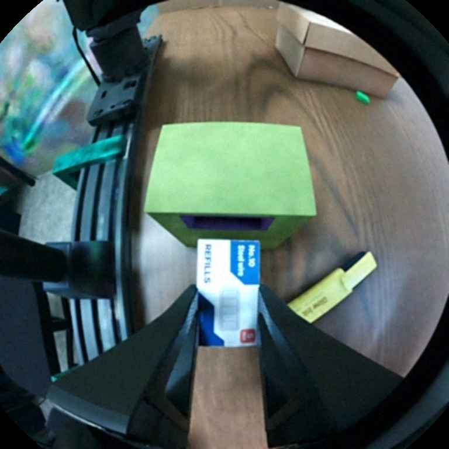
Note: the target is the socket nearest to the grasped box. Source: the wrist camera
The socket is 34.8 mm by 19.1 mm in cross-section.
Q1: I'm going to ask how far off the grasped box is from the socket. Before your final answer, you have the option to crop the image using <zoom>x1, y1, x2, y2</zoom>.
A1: <zoom>130, 180, 320, 370</zoom>
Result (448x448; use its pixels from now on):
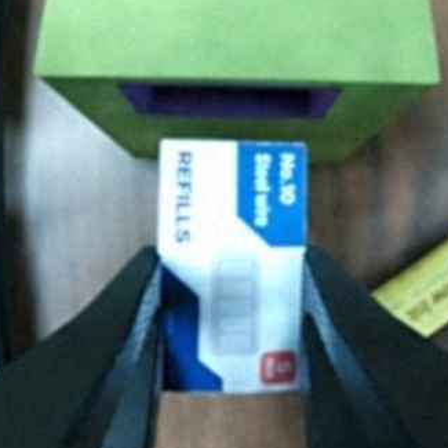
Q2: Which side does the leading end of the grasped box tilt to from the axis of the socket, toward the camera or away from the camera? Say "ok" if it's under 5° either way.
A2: ok
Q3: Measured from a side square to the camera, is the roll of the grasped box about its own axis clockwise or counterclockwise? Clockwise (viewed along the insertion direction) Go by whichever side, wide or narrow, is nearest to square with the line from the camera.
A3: clockwise
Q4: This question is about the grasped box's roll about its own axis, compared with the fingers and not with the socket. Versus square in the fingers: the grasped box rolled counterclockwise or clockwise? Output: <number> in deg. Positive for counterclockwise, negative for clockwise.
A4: -4
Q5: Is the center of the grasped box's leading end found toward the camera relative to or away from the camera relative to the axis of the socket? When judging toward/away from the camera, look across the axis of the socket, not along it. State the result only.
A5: away
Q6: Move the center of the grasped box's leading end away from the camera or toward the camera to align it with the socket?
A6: toward
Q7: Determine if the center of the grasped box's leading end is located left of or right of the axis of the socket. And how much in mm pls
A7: 0.6 mm right
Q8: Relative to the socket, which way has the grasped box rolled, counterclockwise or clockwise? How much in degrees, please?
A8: 6° clockwise
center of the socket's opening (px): (229, 102)
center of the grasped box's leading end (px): (231, 146)
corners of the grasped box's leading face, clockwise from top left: (161, 139), (306, 143), (291, 151), (164, 148)
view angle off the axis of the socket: 73°
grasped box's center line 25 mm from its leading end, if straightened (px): (228, 261)
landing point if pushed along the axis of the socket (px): (232, 118)
